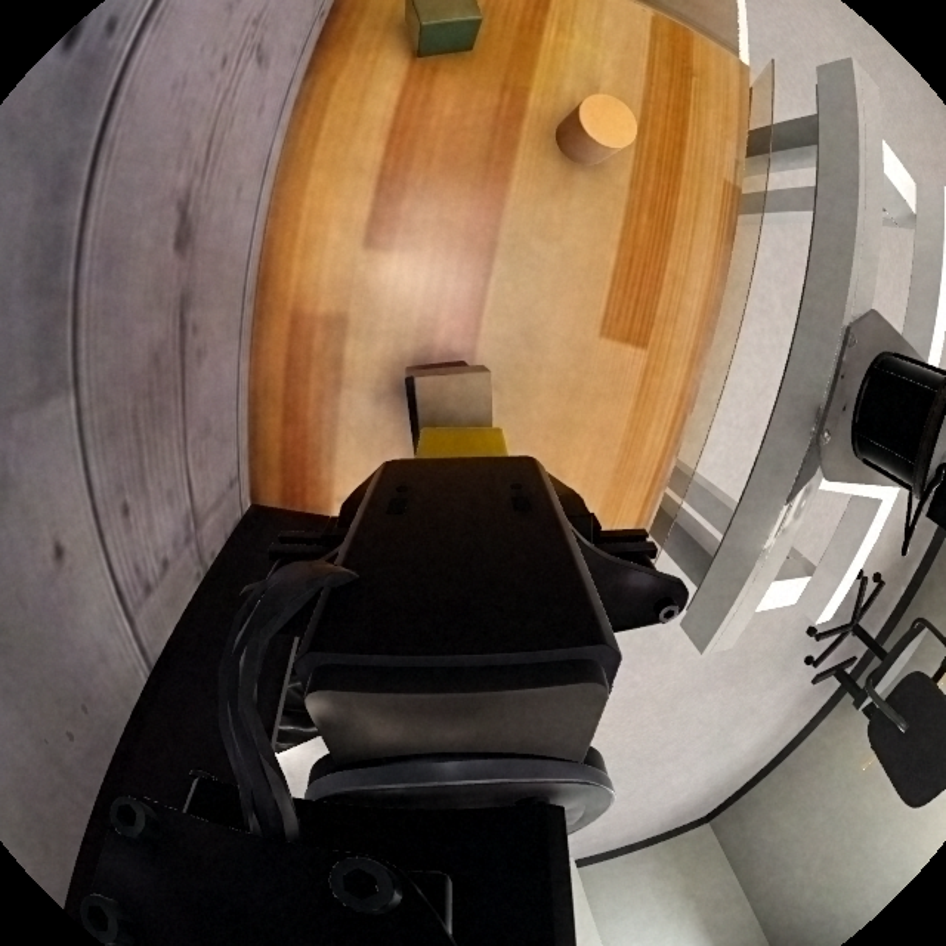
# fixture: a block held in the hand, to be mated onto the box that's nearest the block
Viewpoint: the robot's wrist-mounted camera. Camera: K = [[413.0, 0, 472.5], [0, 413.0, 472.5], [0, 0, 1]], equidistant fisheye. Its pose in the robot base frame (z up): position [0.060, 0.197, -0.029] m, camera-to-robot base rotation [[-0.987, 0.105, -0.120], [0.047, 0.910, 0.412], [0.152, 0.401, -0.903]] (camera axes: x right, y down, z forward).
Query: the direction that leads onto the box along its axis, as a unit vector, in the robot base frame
[0.00, 0.00, -1.00]
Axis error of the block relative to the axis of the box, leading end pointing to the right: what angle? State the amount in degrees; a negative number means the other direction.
9
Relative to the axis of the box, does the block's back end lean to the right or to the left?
left
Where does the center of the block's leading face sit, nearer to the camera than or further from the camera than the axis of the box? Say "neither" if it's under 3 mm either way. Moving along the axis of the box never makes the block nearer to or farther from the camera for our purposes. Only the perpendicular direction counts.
neither
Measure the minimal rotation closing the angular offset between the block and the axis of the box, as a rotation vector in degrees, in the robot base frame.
[5, -7, 0]
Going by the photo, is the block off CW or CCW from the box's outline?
It's off 3° CW.
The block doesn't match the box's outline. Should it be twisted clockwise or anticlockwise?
anticlockwise
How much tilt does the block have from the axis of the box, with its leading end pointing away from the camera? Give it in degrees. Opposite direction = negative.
-4
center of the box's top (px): (457, 449)
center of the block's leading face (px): (462, 464)
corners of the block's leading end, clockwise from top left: (421, 426), (503, 426), (499, 499), (425, 499)
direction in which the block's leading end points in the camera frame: [-0.03, -0.50, 0.87]
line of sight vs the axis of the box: 22°
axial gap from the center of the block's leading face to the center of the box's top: 14.8 mm
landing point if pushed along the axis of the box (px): (457, 450)
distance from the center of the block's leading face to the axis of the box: 0.2 mm
